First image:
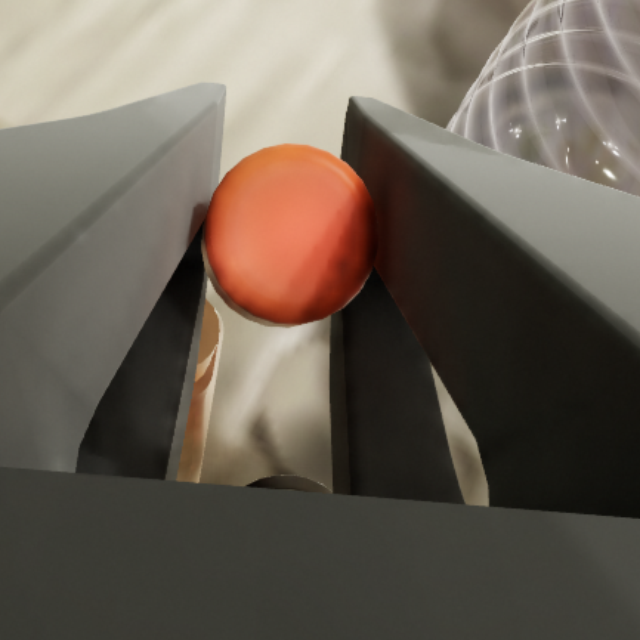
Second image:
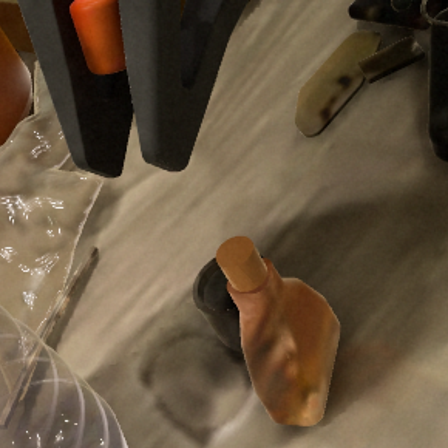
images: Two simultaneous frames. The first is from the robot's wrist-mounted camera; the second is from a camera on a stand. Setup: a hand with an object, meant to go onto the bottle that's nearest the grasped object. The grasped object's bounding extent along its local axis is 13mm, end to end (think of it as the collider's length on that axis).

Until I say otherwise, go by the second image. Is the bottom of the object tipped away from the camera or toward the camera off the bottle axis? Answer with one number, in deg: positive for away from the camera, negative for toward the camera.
-12

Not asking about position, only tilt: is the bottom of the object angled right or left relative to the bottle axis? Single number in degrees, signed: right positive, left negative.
-13

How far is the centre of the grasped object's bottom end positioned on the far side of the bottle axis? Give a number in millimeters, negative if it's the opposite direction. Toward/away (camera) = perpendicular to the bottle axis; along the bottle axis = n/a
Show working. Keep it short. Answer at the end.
The second image: bottom at [121, 63], bottle at [234, 251]
The first image: bottom at [281, 242], bottle at [181, 328]
Let g be the gap along the axis, d the offset away from the second image's camera, and s the offset to the right in the second image
s ≈ 0.1 mm
In the second image it looks 42.5 mm out along the axis: 0.73 g + 0.69 d = 42.5
In the first image it looks 8.1 mm out along the axis: 0.28 g - 0.71 d - 0.65 s = 8.1
Solving: g = 50.3 mm, d = 8.3 mm
Answer: 8.3
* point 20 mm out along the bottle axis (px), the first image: [196, 272]
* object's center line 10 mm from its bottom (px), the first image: [290, 233]
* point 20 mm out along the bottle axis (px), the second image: [198, 192]
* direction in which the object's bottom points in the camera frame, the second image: [0.29, 0.81, 0.51]
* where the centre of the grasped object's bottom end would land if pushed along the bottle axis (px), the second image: [221, 229]
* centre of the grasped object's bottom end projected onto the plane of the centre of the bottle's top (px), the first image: [213, 397]
